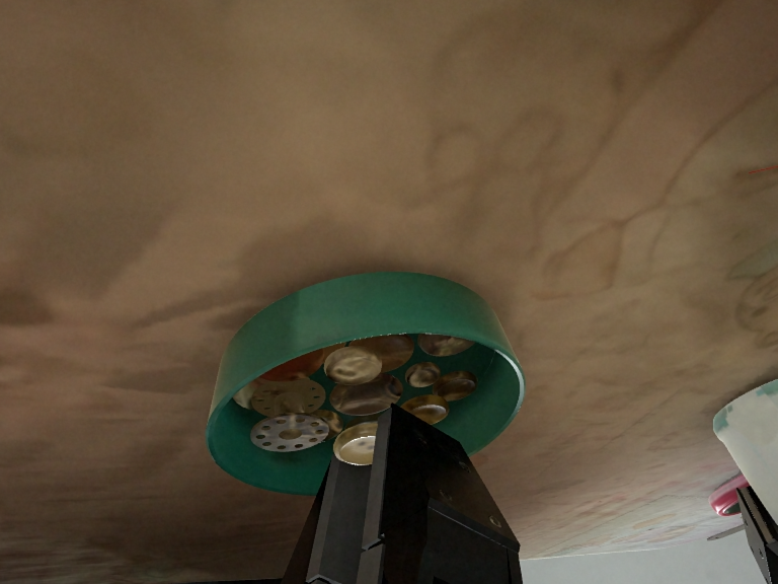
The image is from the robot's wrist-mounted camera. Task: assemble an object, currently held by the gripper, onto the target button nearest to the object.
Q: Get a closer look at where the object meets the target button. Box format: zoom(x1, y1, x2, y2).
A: zoom(290, 360, 440, 510)
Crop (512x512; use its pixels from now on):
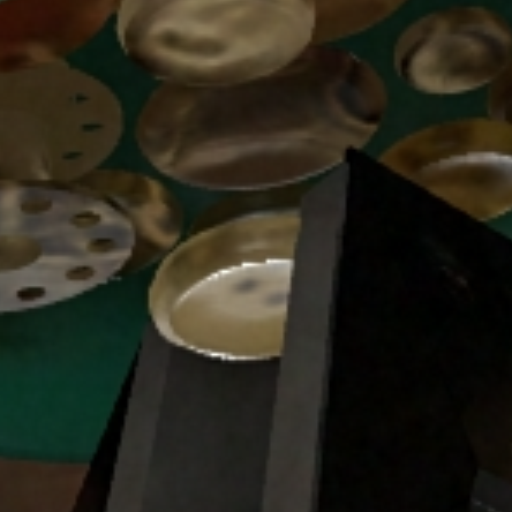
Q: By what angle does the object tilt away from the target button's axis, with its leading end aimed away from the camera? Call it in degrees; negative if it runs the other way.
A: +4
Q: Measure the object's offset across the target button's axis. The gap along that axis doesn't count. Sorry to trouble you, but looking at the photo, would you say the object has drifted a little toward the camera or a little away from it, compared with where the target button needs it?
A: away
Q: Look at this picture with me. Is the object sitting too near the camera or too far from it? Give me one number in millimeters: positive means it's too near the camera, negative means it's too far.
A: -5.5 mm
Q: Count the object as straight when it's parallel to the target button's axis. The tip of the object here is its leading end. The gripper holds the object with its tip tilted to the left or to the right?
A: The tip is tilted to the right.
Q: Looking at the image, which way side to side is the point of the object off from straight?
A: Right
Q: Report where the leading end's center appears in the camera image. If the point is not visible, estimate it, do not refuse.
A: [263, 266]
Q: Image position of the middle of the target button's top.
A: [264, 130]
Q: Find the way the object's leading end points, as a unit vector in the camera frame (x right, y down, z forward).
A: [-0.09, -0.68, 0.73]
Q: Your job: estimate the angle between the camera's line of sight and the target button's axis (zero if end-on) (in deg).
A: 60°
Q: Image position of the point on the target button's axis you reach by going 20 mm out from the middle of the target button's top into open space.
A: [299, 349]
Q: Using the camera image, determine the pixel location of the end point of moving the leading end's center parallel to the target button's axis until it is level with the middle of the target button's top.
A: [248, 164]
